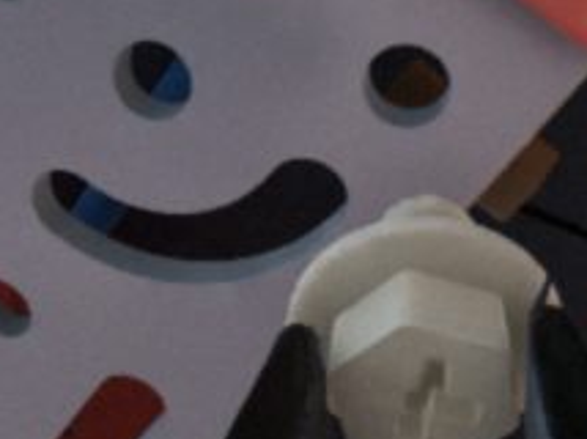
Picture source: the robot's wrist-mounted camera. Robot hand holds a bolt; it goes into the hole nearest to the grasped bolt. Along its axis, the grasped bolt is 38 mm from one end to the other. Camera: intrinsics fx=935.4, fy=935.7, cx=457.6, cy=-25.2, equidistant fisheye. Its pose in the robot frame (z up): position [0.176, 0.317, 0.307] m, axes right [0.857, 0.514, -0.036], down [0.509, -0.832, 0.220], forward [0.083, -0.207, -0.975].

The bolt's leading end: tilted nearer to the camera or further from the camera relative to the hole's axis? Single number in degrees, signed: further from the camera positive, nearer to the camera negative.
-1
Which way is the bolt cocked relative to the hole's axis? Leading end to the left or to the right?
left
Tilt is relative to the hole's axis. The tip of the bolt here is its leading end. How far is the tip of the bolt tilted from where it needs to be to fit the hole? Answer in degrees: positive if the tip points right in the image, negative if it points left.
-4°
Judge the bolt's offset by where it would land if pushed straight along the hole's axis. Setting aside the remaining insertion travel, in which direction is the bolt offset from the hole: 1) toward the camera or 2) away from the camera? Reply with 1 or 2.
2
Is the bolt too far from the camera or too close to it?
Too far from the camera, by 8.4 mm.
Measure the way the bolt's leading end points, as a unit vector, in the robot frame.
[-0.07, 0.00, -1.00]
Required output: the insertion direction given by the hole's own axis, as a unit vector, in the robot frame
[0.00, 0.00, -1.00]
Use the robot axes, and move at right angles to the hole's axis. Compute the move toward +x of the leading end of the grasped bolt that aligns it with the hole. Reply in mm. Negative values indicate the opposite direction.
-9.7
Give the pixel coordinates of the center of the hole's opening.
[406, 87]
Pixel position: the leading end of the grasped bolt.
[424, 231]
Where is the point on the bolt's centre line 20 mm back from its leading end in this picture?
[422, 311]
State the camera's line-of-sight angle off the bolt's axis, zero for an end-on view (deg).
30
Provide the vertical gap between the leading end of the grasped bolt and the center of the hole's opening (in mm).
35.0
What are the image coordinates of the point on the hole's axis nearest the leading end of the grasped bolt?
[384, 170]
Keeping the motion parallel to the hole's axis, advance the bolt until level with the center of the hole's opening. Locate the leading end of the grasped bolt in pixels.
[438, 138]
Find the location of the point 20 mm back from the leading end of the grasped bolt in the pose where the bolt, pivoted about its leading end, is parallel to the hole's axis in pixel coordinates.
[413, 306]
